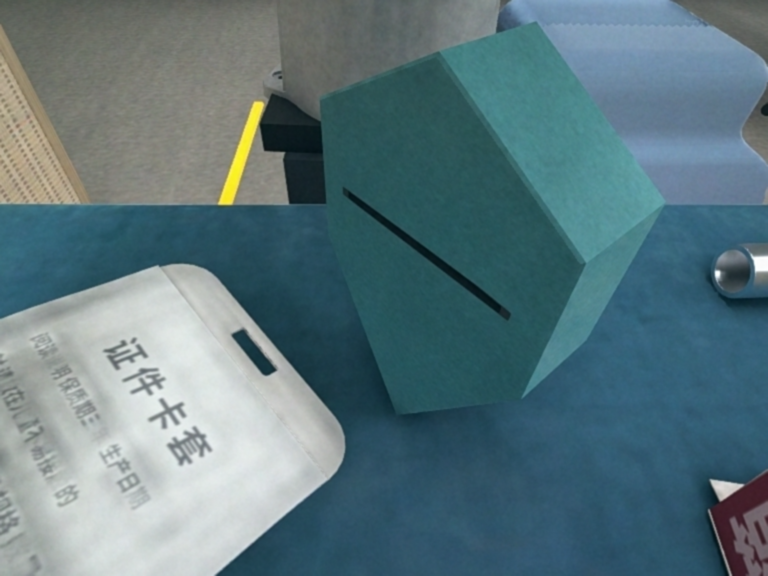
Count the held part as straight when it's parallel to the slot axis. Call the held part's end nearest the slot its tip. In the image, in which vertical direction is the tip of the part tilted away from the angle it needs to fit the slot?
Down

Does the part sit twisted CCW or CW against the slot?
It sits twisted 9° CW.

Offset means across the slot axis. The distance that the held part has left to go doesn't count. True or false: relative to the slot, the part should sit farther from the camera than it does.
True

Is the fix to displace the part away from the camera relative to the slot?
Yes

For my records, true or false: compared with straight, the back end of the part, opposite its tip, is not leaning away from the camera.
True

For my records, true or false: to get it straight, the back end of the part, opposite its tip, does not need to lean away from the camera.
False
